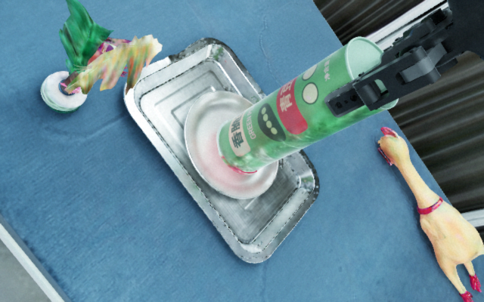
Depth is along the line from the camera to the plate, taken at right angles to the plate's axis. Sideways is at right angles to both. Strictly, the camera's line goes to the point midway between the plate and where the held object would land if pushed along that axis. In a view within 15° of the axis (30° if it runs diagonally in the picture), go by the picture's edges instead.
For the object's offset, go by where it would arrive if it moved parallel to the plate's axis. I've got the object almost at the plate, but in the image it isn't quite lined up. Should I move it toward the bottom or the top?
top
